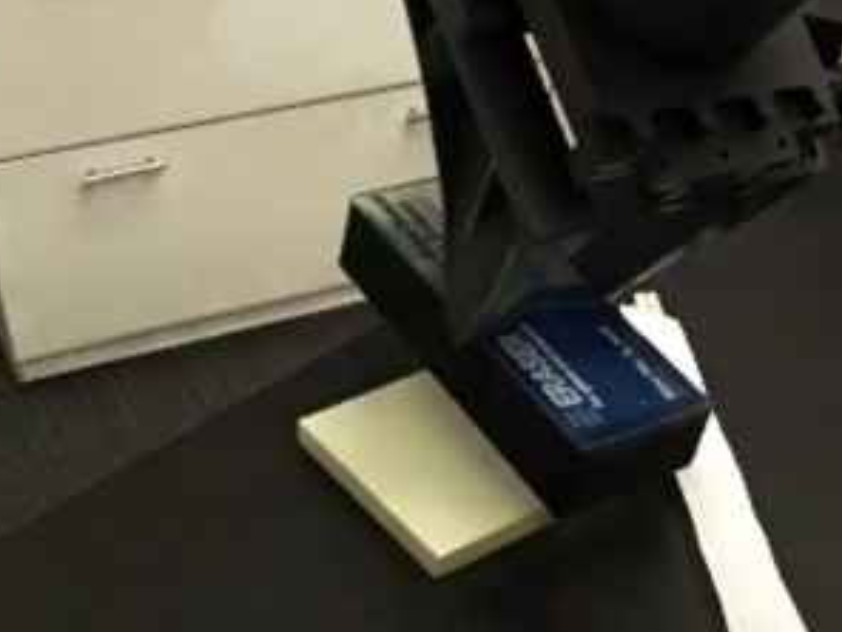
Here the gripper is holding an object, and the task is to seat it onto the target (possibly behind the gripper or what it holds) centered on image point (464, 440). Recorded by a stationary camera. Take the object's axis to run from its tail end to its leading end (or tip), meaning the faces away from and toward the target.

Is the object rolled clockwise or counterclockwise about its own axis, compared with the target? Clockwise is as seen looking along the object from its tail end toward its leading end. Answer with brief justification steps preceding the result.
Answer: Across its leading end, its midline runs from [402, 248] to [627, 494]
Matched to the target, that would run from [398, 250] to [632, 492]
So it's rolled about 2° clockwise
Answer: Clockwise
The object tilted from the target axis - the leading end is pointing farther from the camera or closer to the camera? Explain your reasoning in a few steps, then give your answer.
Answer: Leading end at [505, 361]
20 mm back along its center line: [520, 312]
If it were straight, that would be at [510, 307]
The difference has a component of 3.1 px closer to the camera
At about 1.73 px/mm, that's 3.1 / 1.73 = 1.8 mm
Its tail end leans asin(1.8 / 20) = 5° that way, so its leading end points farther from the camera
Answer: Farther
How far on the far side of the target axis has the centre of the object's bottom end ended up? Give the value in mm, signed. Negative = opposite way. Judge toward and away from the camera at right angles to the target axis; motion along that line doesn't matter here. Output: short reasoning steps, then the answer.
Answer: Leading end at [505, 361], target at [464, 440]
Gap along the axis ≈ 13.8 mm
Pushed straight on, it lands at [502, 395]
Its miss has a component of 46.6 px farther from the camera
Scale that way ≈ 1.86 px/mm
Offset = 46.6 / 1.86 = 25.1 mm
Answer: 25.1
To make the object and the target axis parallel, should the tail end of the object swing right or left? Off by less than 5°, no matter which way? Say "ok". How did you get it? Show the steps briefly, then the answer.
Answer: Leading end at [505, 361]
20 mm back along its center line: [520, 312]
If it were straight, that would be at [510, 307]
The difference has a component of 10.7 px right
At about 3.23 px/mm, that's 10.7 / 3.23 = 3.3 mm
Its tail end leans asin(3.3 / 20) = 9° that way, so its leading end points left
Answer: Left
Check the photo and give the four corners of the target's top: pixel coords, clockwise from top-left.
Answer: [296, 419], [485, 343], [642, 461], [437, 559]
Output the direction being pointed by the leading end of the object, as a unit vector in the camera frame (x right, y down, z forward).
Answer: [-0.11, 0.61, 0.78]
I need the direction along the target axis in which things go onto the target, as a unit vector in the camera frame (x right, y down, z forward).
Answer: [0.04, 0.70, 0.71]
